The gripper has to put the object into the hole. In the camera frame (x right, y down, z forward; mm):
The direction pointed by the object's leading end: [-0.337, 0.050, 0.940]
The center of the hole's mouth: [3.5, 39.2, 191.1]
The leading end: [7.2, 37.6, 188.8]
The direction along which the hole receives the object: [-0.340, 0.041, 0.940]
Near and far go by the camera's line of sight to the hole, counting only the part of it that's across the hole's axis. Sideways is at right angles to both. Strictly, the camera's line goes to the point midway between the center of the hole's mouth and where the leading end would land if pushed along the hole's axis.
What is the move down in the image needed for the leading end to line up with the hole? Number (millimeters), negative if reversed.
2
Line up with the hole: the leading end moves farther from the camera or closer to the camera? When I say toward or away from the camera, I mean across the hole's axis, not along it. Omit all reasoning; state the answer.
closer
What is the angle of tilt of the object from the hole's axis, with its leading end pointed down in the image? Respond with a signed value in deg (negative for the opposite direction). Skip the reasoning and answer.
0
